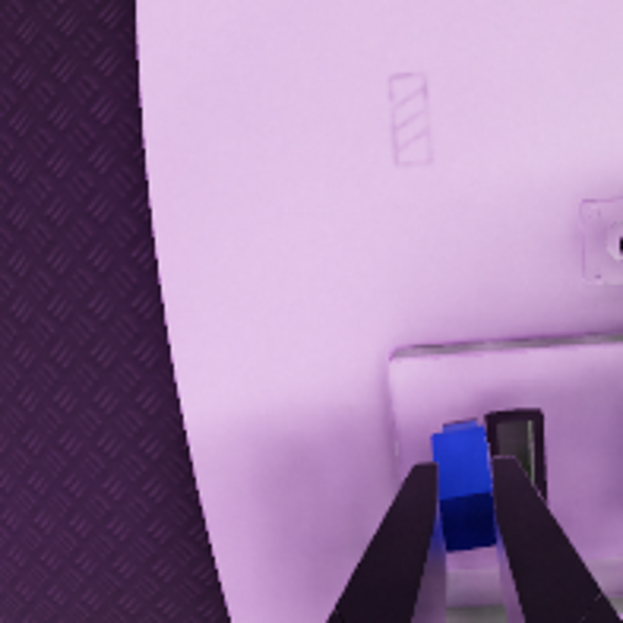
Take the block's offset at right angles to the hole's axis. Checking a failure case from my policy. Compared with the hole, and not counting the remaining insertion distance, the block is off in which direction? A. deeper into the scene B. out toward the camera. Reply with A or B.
B
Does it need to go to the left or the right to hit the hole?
right
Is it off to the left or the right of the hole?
left
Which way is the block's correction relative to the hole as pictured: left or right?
Right
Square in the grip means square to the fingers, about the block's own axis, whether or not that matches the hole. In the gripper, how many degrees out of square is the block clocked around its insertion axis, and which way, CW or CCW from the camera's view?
5.6° CCW
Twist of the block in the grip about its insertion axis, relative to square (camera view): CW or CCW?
CCW
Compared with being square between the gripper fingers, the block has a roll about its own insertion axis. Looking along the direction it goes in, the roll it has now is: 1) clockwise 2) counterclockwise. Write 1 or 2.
2
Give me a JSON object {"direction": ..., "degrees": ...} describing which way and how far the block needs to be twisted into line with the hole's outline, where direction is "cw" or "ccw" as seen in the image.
{"direction": "cw", "degrees": 5.9}
